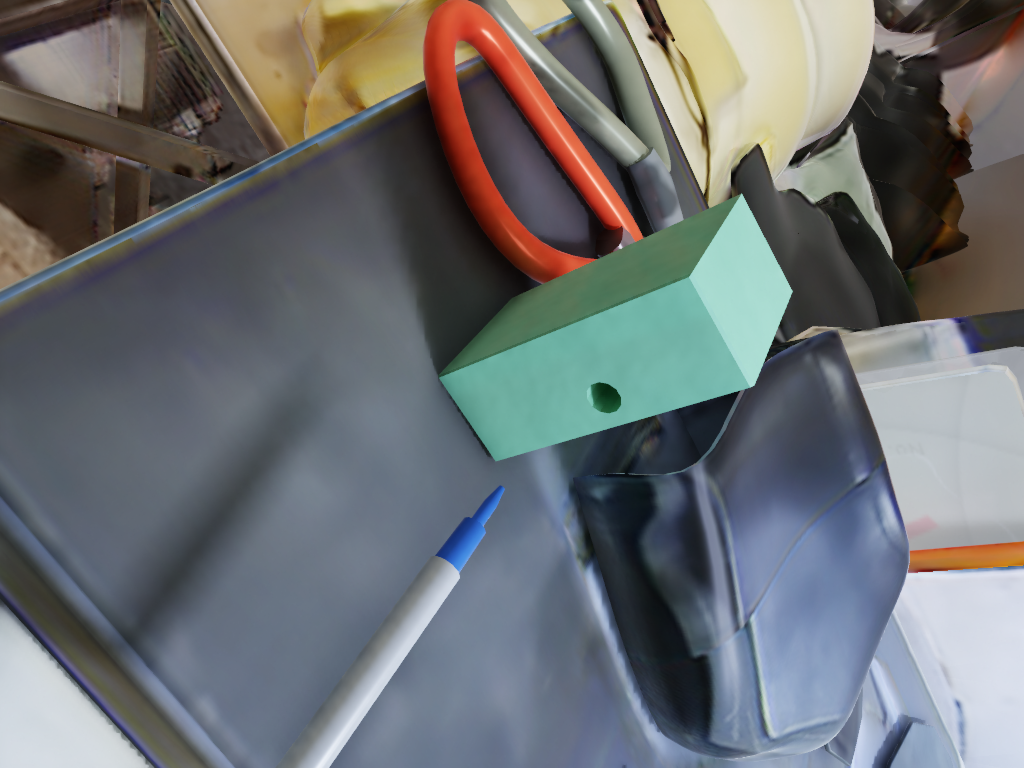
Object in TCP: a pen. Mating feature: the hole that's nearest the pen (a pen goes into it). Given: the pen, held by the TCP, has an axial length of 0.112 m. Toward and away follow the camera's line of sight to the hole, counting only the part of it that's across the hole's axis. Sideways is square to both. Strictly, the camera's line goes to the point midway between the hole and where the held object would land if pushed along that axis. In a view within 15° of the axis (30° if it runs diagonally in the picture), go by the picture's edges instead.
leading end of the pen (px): (501, 488)
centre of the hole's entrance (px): (603, 397)
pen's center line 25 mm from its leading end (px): (418, 604)
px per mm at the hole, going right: 5.1
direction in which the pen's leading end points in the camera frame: [0.49, -0.62, 0.62]
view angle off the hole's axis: 40°
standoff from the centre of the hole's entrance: 33.6 mm
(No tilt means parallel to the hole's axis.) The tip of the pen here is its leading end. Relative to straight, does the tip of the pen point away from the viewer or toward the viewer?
toward
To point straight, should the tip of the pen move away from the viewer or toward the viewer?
away
